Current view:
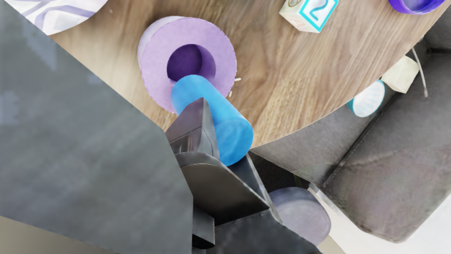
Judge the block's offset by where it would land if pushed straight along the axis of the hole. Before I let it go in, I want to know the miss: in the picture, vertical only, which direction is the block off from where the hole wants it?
Down

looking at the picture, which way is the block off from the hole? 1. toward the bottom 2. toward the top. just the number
1

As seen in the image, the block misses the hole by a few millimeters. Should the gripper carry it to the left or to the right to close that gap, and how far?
To the right, 2.1 mm

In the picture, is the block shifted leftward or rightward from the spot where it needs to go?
It's shifted leftward.

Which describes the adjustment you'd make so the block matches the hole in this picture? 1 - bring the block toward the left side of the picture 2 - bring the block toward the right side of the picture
2

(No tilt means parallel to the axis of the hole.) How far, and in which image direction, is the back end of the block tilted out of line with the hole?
4° to the right

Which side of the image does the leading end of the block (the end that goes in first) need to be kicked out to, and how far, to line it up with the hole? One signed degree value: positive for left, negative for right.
-4°

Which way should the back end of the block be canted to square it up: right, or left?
It should be canted left.

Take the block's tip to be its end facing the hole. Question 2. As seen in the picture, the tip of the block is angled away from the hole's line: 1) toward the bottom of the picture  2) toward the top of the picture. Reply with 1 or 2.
2

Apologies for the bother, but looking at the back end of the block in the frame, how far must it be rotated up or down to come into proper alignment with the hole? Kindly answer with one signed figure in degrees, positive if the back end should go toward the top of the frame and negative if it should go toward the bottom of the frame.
+8°

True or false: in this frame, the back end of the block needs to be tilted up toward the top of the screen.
True
